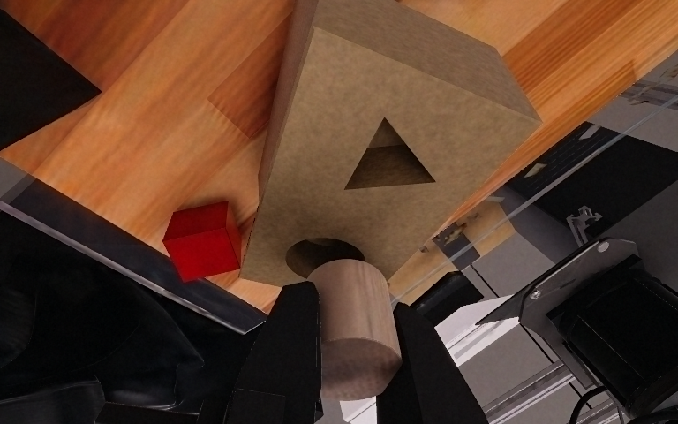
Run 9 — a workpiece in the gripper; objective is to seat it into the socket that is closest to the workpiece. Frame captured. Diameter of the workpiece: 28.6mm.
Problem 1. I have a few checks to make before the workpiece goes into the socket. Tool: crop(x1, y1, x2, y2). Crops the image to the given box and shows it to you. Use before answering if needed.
crop(230, 160, 470, 400)
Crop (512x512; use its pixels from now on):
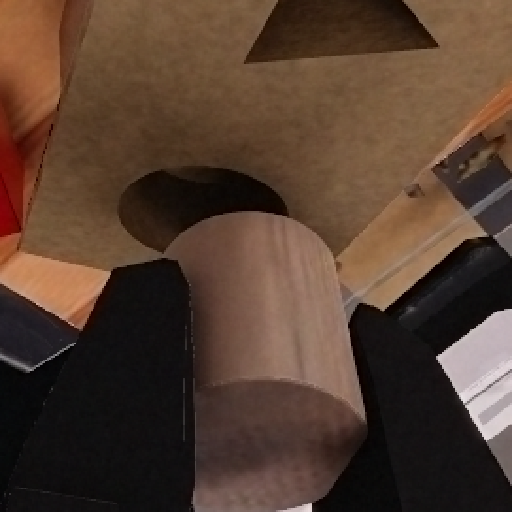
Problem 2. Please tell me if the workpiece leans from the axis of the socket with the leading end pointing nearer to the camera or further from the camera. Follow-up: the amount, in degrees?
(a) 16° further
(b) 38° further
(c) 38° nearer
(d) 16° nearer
a
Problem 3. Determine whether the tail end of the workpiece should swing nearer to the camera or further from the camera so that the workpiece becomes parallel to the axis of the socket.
further
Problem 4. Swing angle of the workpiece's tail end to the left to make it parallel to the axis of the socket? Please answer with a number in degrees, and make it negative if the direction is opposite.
3
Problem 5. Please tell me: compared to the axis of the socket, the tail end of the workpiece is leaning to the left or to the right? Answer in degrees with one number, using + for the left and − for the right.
-3
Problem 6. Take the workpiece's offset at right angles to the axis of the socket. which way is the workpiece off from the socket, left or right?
right
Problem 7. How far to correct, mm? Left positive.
7.8 mm
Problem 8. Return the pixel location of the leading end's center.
(246, 278)
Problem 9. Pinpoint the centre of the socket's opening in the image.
(203, 218)
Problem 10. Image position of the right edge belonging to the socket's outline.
(289, 223)
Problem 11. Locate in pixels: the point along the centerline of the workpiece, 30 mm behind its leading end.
(255, 452)
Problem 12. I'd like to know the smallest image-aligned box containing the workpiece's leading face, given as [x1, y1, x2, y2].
[157, 209, 335, 338]
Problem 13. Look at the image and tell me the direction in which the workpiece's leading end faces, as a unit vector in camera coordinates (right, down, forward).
[-0.02, -0.53, 0.85]
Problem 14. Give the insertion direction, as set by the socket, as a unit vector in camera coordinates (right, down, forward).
[0.05, -0.74, 0.67]
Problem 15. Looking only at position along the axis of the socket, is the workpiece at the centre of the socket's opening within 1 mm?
no
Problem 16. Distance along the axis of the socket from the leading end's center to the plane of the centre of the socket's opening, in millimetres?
11.3 mm
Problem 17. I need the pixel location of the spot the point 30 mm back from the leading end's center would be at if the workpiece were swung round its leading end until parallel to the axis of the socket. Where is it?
(239, 481)
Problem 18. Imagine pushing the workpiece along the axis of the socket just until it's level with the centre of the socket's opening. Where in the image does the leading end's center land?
(248, 218)
